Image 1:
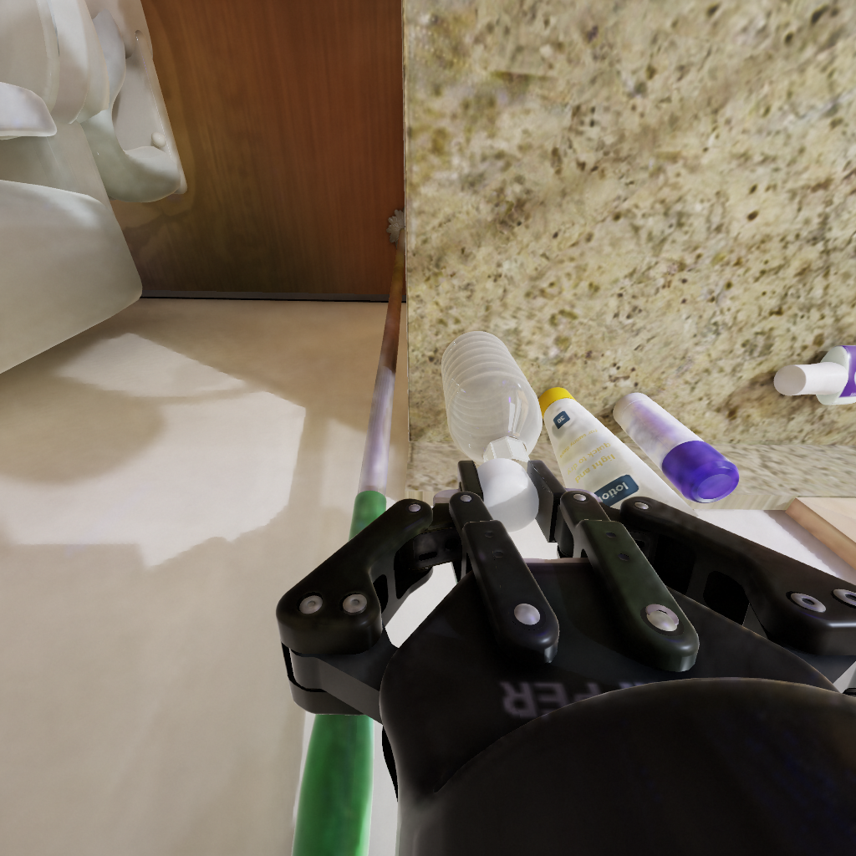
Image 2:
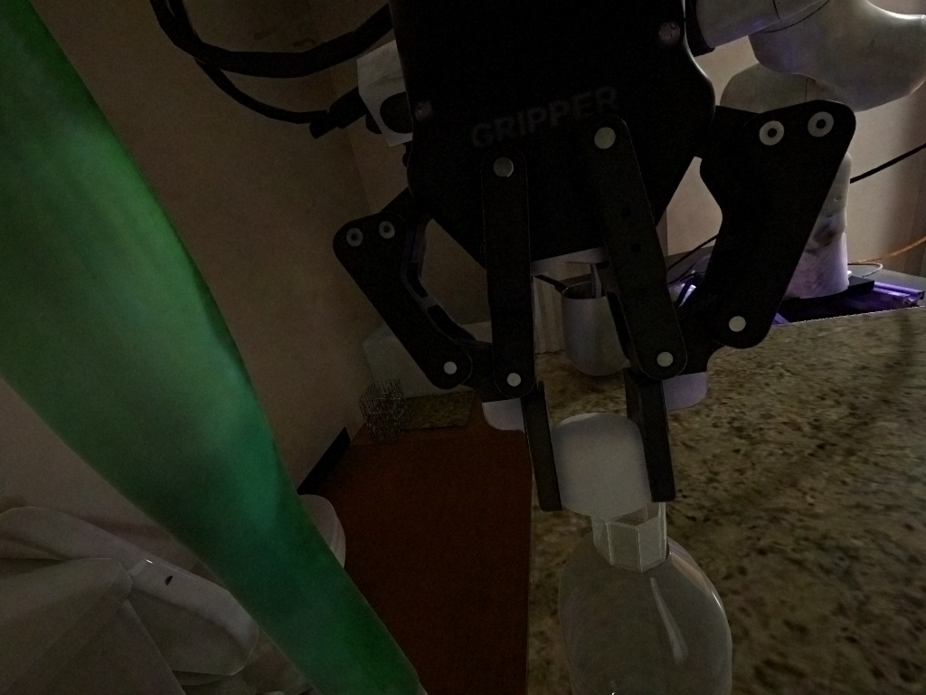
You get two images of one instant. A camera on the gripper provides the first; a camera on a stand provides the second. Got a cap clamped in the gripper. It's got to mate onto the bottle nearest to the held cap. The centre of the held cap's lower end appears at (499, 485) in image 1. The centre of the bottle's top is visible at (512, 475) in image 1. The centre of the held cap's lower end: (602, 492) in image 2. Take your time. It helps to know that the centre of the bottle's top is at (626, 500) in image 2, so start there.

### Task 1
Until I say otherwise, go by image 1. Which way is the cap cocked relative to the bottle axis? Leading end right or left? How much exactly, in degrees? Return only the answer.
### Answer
Left, 4 degrees

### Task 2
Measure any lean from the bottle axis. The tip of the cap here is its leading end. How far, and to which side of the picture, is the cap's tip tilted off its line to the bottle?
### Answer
4° to the left

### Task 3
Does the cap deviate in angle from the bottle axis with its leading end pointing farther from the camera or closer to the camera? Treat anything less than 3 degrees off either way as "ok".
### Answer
Farther

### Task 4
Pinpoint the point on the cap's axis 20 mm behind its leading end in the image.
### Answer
(508, 505)

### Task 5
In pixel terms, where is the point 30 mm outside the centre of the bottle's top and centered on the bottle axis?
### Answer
(526, 520)

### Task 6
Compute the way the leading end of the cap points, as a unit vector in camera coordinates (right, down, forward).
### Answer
[0.01, -0.26, 0.97]

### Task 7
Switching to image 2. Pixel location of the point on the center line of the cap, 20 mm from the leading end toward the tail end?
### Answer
(593, 432)

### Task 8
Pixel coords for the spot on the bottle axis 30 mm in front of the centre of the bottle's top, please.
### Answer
(619, 422)

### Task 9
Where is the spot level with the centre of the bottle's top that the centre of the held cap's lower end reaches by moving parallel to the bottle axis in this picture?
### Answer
(604, 505)

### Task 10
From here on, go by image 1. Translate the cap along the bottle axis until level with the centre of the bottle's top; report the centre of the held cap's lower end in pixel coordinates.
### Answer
(497, 478)

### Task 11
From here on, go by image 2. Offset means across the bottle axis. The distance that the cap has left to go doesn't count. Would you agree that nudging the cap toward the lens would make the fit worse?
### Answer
Yes

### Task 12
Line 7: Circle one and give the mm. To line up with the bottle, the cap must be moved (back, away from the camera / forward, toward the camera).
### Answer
Back, away from the camera, 2.5 mm
